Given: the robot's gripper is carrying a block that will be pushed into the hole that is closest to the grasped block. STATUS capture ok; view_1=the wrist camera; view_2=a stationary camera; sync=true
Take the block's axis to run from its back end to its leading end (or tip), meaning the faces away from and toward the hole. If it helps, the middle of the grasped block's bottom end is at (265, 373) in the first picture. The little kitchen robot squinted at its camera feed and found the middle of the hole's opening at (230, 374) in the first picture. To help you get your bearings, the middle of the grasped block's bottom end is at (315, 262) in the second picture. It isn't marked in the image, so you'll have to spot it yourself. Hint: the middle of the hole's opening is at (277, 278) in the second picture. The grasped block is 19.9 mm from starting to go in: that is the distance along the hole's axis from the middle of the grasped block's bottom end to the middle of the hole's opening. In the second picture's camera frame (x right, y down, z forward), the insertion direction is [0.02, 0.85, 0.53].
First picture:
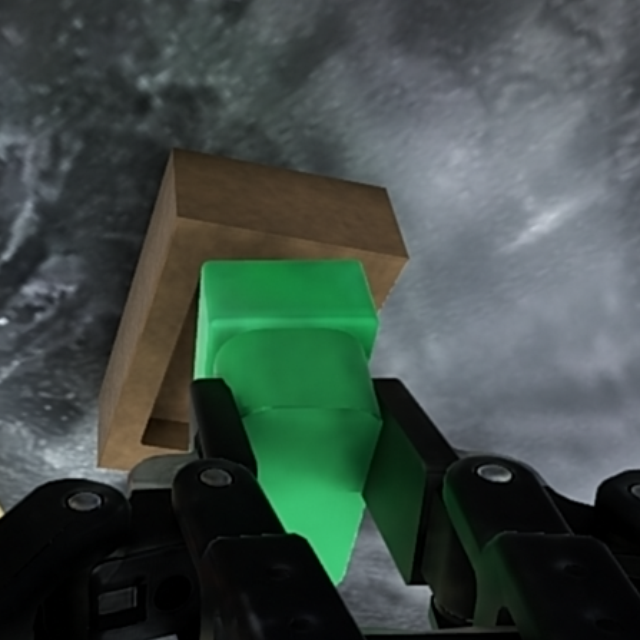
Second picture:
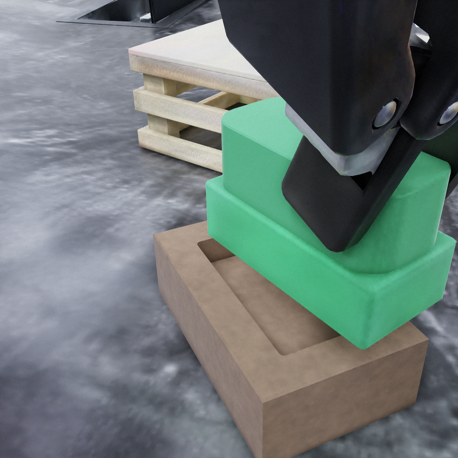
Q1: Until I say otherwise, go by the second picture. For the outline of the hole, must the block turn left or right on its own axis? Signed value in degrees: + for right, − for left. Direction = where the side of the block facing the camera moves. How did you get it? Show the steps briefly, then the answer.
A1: Across its leading end, its midline runs from (245, 216) to (406, 323)
Matched to the hole, that would run from (263, 210) to (385, 333)
So it's rolled about 13° right
So: -13
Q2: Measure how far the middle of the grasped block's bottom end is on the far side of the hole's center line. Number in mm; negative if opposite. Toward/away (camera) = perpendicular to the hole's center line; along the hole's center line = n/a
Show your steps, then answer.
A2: The second picture: leading end at (315, 262), hole at (277, 278)
The first picture: leading end at (265, 373), hole at (230, 374)
Let g be the gap along the axis, d the offset away from the second picture's camera, and s the offset to the right in the second picture
s ≈ 11.4 mm
In the second picture it looks 4.8 mm out along the axis: 0.8 g + 0.6 d - 0.02 s = 4.8
In the first picture it looks 7.7 mm across the axis (right is positive): -0.8 d - 0.6 s = 7.7
Solving: g = 19.9 mm, d = -18.2 mm
So: -18.2
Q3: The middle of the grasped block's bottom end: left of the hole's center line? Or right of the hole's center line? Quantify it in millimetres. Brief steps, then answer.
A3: Leading end at (315, 262), hole at (277, 278)
Gap along the axis ≈ 19.9 mm
Pushed straight in, it lands at (311, 316)
Its miss has a component of 36.2 px right
Scale that way ≈ 3.19 px/mm
Offset = 36.2 / 3.19 = 11.3 mm
So: Right, 11.3 mm
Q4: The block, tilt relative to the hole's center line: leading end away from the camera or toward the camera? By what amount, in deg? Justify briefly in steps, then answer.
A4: Leading end at (315, 262)
10 mm back along its center line: (318, 233)
If it were straight, that would be at (317, 233)
The difference has a component of 0.5 px toward the camera
At about 1.96 px/mm, that's 0.5 / 1.96 = 0.3 mm
Its back end leans asin(0.3 / 10) = 2° that way, so its leading end points away from the camera
So: Away, 2°
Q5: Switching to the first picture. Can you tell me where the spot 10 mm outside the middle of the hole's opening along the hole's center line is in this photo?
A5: (233, 403)
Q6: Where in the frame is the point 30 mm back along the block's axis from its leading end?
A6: (283, 480)
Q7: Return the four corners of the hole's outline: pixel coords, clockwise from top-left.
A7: (203, 267), (339, 290), (251, 460), (139, 444)
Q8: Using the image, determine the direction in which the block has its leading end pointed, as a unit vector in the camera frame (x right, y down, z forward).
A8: [0.00, -0.71, 0.71]
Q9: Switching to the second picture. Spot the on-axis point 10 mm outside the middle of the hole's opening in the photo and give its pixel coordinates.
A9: (278, 253)
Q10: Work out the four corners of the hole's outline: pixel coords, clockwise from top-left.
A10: (195, 242), (274, 221), (377, 322), (281, 356)
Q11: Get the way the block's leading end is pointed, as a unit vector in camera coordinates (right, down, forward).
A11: [0.02, 0.83, 0.55]
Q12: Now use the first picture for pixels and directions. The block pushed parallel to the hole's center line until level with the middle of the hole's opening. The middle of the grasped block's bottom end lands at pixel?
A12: (256, 313)
